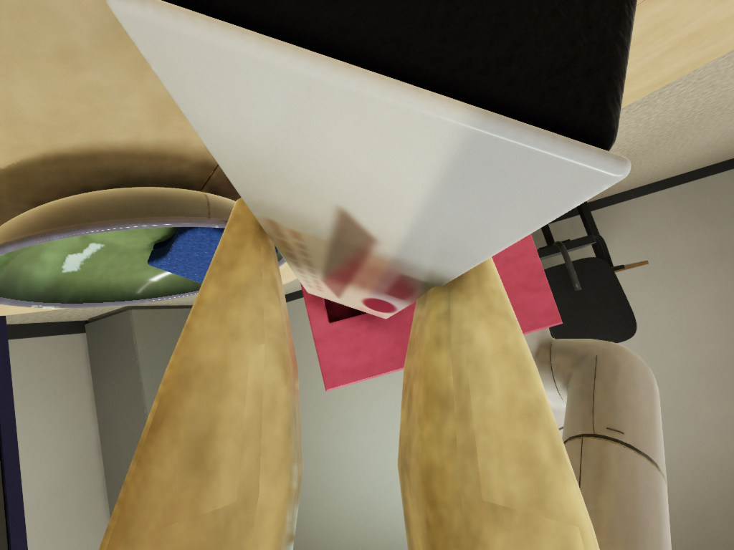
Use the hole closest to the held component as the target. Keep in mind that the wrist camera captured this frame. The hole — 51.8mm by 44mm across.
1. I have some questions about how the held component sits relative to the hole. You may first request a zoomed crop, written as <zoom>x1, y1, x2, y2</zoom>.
<zoom>190, 0, 580, 390</zoom>
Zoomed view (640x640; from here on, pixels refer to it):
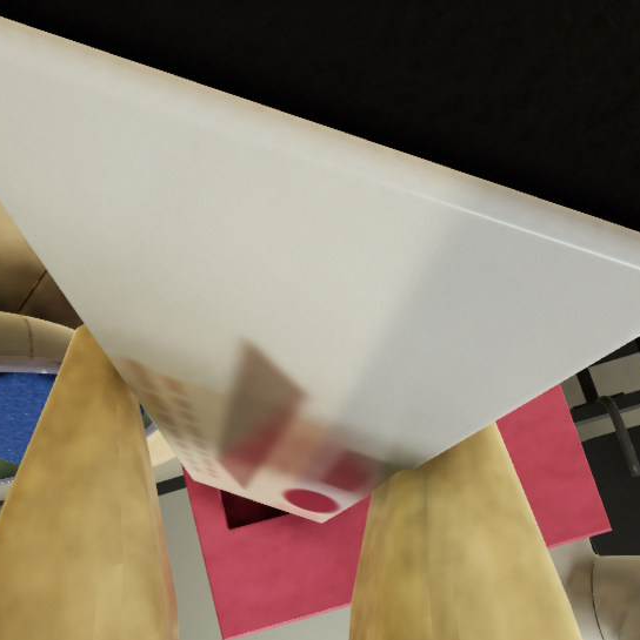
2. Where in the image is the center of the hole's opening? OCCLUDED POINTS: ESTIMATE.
[283, 451]
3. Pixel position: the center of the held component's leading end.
[275, 449]
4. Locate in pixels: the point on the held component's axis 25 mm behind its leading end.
[279, 431]
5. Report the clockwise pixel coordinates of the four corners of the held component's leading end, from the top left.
[230, 379], [354, 421], [322, 524], [191, 480]
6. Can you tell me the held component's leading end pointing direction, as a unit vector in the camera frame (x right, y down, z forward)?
[-0.07, 0.22, 0.97]
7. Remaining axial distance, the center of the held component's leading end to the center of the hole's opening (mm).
Hard to tell from nearly end-on: probably 0 to 17 mm. A side view would help.
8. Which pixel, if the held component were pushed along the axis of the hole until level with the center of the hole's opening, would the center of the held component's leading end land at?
[274, 451]
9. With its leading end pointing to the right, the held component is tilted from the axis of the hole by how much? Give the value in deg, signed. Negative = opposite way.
-1
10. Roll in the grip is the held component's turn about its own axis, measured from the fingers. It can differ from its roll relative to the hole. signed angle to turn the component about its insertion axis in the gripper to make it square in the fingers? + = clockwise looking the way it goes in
-18°
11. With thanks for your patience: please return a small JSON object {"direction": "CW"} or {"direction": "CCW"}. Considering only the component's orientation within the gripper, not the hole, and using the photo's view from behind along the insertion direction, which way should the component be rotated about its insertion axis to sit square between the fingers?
{"direction": "CCW"}
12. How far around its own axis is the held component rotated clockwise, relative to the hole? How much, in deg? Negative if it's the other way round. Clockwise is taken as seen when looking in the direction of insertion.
+33
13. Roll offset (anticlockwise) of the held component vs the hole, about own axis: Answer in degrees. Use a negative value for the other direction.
-33
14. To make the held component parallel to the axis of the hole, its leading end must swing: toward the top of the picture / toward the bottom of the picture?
up
